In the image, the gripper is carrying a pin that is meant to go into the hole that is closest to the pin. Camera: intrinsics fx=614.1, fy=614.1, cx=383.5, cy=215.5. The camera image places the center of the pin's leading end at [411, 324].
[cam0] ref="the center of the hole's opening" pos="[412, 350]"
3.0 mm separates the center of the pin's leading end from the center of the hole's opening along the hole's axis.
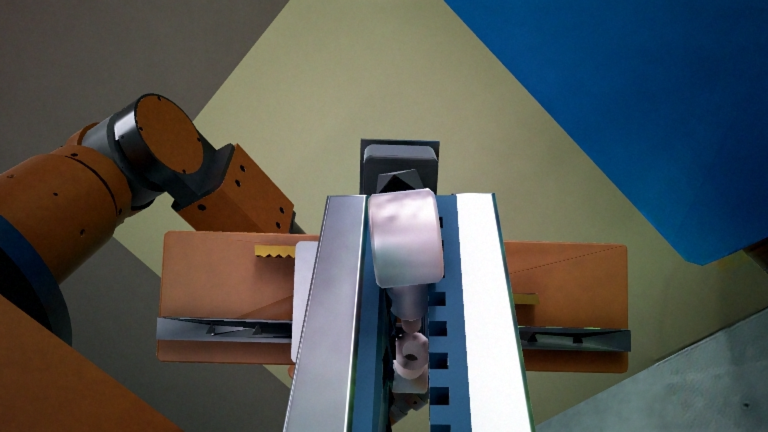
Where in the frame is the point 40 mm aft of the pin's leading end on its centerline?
[404, 230]
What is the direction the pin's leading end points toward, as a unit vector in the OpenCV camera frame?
[0.06, 0.41, 0.91]
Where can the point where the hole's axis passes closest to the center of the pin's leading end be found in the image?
[413, 349]
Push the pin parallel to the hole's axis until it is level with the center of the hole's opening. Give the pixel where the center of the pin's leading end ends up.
[410, 326]
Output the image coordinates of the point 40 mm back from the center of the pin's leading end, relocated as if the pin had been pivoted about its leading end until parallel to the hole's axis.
[439, 270]
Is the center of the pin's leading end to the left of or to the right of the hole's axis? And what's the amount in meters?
0.000 m
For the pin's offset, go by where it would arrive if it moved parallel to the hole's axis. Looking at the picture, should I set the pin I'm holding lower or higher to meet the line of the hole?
lower
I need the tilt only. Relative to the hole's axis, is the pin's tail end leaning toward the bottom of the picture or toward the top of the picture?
up
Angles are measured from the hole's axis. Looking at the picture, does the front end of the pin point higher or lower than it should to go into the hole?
lower
